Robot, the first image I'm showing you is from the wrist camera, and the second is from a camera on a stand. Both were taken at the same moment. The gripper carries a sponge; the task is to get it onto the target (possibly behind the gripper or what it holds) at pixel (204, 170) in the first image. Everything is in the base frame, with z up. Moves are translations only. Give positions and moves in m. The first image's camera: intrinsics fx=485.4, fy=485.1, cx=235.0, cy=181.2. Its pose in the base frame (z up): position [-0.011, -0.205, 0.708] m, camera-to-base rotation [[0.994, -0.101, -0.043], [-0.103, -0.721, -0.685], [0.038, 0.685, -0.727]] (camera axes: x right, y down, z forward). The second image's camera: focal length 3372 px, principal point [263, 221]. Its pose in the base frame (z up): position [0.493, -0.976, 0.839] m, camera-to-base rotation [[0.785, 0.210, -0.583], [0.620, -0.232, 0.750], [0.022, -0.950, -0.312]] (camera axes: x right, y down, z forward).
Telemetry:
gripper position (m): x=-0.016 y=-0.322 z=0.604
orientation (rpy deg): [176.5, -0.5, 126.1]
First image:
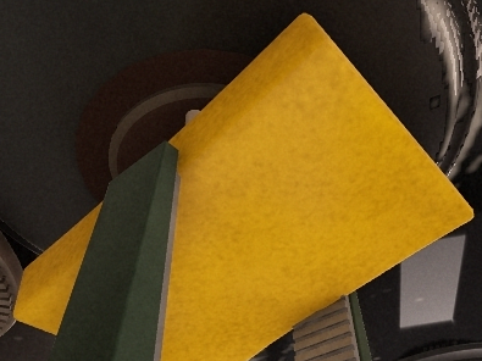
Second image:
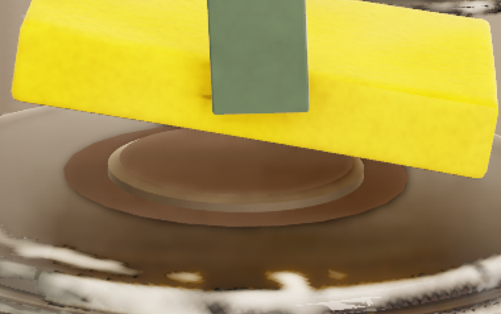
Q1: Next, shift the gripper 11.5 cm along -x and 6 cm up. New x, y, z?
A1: x=-0.131 y=-0.322 z=0.664
